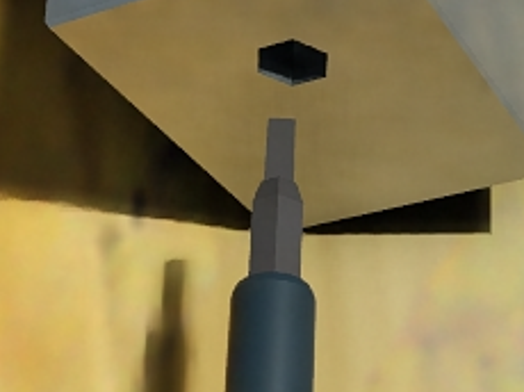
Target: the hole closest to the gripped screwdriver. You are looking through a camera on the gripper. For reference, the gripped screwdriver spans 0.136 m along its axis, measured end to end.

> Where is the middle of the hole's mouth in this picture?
(292, 63)
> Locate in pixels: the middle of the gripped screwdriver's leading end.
(281, 119)
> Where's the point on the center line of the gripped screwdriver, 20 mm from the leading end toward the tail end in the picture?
(272, 317)
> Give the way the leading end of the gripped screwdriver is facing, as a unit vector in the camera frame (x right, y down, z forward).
[0.03, -0.91, 0.41]
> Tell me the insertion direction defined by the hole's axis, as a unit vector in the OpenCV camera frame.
[0.04, -0.94, 0.33]
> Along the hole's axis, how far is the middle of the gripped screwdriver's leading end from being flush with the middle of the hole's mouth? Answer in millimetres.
6.0 mm
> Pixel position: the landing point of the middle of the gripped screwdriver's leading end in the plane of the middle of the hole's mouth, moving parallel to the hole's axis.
(284, 61)
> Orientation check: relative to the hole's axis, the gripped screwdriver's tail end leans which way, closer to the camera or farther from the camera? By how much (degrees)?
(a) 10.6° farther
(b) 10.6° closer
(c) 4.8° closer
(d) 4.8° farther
c
